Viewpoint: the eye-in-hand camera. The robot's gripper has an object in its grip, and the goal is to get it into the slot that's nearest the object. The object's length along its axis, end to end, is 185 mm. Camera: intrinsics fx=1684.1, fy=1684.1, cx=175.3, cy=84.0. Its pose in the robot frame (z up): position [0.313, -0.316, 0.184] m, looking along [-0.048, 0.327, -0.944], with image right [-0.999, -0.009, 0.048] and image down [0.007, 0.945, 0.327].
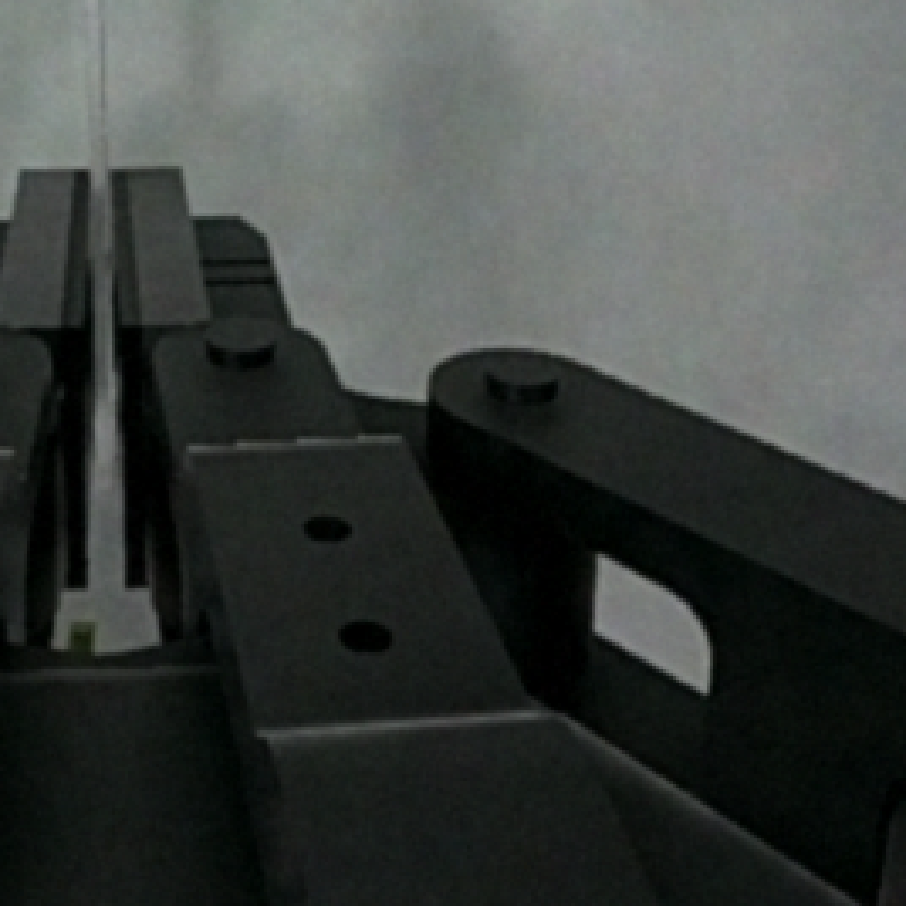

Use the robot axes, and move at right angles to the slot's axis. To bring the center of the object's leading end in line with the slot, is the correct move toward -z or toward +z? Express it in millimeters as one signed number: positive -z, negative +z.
-5.5
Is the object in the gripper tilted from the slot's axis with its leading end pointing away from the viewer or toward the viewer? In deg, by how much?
0°
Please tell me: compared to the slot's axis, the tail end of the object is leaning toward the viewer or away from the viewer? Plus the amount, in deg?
0°
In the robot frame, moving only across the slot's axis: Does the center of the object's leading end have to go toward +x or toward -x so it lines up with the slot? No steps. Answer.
+x
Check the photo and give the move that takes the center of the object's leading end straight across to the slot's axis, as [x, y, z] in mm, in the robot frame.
[2.9, 0.0, 5.5]
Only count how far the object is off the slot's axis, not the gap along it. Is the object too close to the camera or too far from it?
Too far
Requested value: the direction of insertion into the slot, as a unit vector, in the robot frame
[0.00, 1.00, 0.00]
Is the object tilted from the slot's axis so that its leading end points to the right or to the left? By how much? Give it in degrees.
1° right
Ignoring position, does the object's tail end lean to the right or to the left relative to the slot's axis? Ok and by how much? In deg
1° left
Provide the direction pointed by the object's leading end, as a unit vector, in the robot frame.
[-0.02, 1.00, -0.01]
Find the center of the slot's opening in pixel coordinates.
(77, 676)
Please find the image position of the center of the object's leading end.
(105, 480)
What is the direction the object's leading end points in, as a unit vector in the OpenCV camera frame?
[0.01, 0.94, 0.33]
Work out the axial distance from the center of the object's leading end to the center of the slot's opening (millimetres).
18.9
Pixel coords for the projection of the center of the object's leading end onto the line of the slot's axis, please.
(75, 513)
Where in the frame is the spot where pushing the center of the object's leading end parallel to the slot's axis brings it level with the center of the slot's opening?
(105, 640)
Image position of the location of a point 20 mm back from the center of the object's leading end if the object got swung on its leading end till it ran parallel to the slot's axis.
(104, 298)
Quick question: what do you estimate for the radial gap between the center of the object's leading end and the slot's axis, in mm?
6.2
